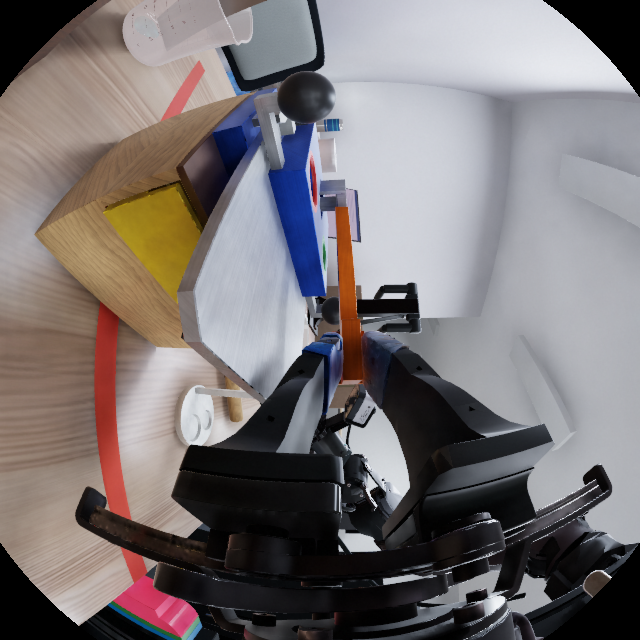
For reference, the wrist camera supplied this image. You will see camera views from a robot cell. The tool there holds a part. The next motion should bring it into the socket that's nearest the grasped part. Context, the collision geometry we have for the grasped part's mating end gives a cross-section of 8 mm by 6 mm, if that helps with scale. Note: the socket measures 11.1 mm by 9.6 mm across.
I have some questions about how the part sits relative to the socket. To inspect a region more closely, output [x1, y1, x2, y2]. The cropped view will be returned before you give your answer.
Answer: [290, 190, 390, 290]
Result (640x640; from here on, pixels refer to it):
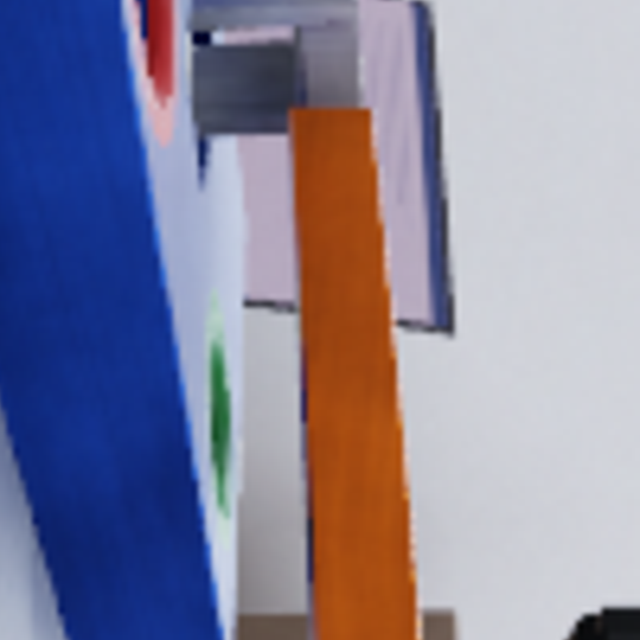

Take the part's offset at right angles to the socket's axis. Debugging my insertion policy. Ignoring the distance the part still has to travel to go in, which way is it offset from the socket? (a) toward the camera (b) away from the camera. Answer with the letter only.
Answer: b

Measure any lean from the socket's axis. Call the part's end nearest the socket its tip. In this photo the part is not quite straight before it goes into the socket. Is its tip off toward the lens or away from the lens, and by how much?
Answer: Toward the lens, 12°

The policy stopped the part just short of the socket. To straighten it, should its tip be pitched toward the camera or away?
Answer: Its tip should be pitched away from the camera.

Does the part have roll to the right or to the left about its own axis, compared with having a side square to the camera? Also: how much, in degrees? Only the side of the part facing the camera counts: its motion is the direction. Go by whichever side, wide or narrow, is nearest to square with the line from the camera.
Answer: right, 4°

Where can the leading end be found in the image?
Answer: (329, 121)

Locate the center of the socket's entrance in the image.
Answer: (238, 73)

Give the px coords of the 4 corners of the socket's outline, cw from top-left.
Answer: (175, 36), (293, 29), (299, 109), (186, 115)

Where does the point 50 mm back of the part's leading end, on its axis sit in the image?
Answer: (357, 576)

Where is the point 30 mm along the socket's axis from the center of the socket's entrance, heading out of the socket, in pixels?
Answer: (230, 268)

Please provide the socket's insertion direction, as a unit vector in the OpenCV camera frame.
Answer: [0.04, -0.87, 0.50]

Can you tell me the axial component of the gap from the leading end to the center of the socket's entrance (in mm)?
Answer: 5.2 mm

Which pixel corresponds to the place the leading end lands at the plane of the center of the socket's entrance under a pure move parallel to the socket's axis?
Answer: (328, 91)
